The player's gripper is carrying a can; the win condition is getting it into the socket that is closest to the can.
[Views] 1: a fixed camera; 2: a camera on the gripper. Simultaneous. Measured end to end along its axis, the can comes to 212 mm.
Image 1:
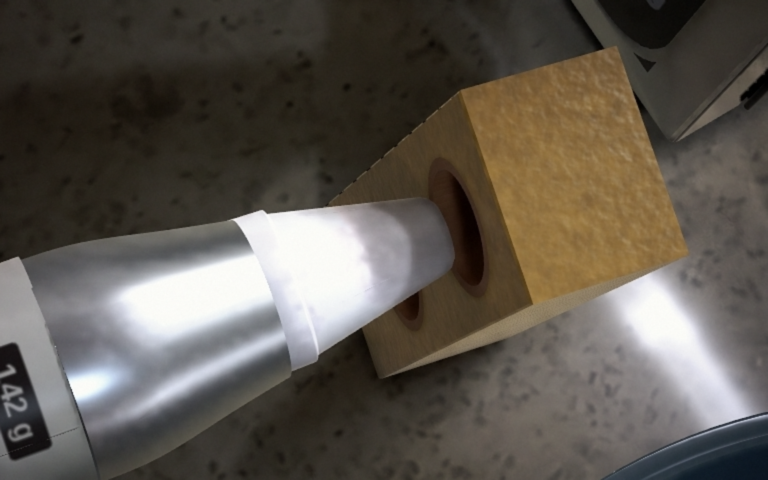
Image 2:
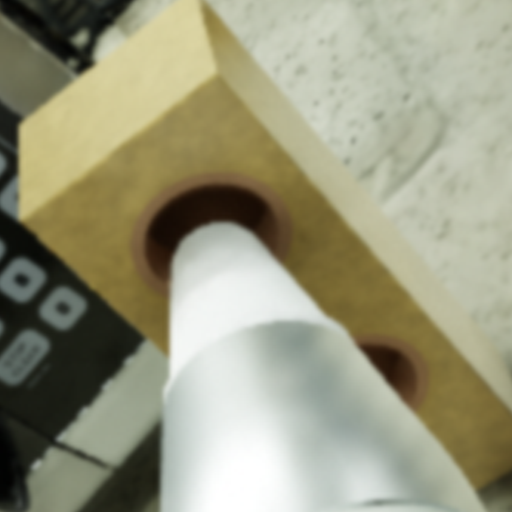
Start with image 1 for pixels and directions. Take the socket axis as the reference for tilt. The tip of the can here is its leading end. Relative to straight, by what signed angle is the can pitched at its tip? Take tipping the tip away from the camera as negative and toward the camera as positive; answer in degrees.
+5.8°

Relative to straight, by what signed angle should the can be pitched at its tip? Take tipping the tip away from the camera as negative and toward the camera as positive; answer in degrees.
-5.8°

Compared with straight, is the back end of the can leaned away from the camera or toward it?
Away from the camera

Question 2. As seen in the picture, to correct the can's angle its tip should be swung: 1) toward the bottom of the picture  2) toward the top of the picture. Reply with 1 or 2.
1
